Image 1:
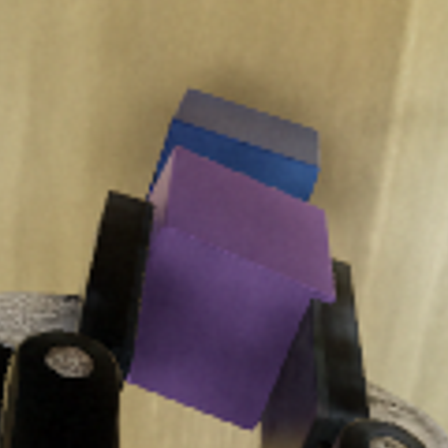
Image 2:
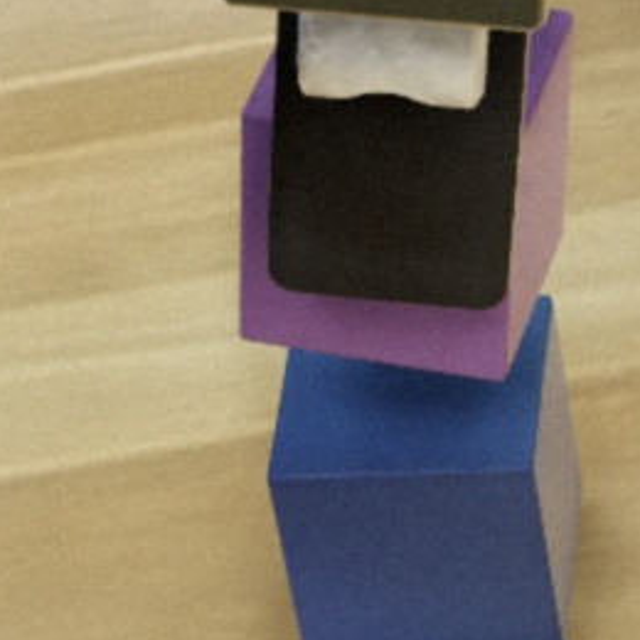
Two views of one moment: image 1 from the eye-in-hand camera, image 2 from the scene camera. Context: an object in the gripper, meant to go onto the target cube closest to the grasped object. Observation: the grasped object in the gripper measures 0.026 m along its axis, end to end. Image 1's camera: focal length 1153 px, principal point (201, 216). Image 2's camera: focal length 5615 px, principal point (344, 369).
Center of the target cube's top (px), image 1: (222, 214)
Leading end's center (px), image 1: (216, 242)
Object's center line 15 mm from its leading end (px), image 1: (213, 294)
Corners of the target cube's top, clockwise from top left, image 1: (171, 116), (322, 168), (270, 306), (125, 258)
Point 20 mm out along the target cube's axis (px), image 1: (212, 255)
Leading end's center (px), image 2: (403, 288)
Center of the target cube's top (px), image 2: (410, 383)
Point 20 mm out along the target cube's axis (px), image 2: (381, 222)
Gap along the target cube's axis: 11.6 mm
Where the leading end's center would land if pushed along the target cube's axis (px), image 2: (419, 381)
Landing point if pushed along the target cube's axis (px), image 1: (221, 219)
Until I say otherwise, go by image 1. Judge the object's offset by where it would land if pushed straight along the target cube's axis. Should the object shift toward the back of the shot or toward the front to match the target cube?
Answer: Toward the front
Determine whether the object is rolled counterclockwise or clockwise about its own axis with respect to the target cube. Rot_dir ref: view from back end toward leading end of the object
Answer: Clockwise
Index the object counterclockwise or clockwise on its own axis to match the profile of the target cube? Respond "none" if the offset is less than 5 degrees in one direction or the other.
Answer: Counterclockwise
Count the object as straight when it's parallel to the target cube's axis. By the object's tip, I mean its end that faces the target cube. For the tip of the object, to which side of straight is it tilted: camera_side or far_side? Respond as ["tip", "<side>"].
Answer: ["tip", "camera_side"]
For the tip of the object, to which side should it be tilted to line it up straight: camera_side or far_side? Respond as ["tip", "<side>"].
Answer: ["tip", "far_side"]
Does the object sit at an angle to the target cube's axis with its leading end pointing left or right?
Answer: Left
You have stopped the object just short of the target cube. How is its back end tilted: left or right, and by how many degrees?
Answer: Right, 5.0°
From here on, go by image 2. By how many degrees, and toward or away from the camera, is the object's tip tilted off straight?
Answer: 3.9 degrees, toward the camera.
